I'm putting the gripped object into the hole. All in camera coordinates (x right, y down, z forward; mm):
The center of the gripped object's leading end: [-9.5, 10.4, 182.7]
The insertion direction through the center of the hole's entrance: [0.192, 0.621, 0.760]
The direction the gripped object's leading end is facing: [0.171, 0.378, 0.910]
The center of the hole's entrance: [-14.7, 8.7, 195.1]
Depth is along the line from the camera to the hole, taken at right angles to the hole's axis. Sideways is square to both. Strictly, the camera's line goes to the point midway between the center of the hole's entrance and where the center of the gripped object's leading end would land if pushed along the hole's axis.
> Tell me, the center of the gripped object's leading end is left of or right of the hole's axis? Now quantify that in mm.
3 mm right

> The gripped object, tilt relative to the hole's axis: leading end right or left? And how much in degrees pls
5° right

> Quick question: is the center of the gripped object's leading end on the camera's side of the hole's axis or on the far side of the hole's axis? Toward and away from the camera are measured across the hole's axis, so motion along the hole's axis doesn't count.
Camera's side

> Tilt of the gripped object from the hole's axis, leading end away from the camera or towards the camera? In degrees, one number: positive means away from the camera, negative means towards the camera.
16
